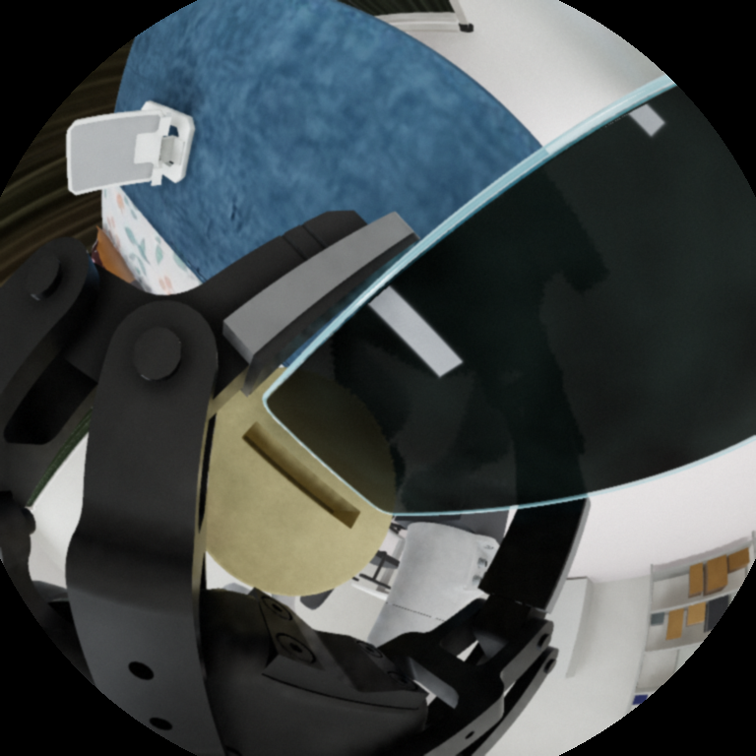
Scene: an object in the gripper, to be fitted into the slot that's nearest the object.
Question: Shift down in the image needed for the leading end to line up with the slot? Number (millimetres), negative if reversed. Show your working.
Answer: Leading end at (329, 457), slot at (304, 479)
Gap along the axis ≈ 35.4 mm
Pushed straight in, it lands at (297, 465)
Its miss has a component of 15.2 px up in the image
Scale that way ≈ 1.87 px/mm
Offset = 15.2 / 1.87 = 8.1 mm
Final answer: 8.1
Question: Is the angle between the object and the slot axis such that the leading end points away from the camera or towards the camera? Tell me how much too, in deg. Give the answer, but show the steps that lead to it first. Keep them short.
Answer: If it were straight, the object would be seen about 30° from end-on
It's seen about 29° from end-on
Its rear end leans 30 - 29 = 1° towards the camera, so its leading end points away from the camera
Final answer: 1° away
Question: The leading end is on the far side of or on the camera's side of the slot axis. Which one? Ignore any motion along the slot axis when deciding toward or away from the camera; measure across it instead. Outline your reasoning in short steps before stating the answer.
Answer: Leading end at (329, 457), slot at (304, 479)
Gap along the axis ≈ 35.4 mm
Pushed straight in, it lands at (297, 465)
Its miss has a component of 3.9 px towards the camera
Scale that way ≈ 1.7 px/mm
Offset = 3.9 / 1.7 = 2.3 mm
Final answer: Camera's side
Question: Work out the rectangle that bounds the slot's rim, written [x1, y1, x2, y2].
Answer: [241, 420, 360, 529]
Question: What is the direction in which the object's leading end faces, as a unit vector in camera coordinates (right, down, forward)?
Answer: [-0.61, 0.35, 0.72]
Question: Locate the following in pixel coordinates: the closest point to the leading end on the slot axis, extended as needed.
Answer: (338, 474)
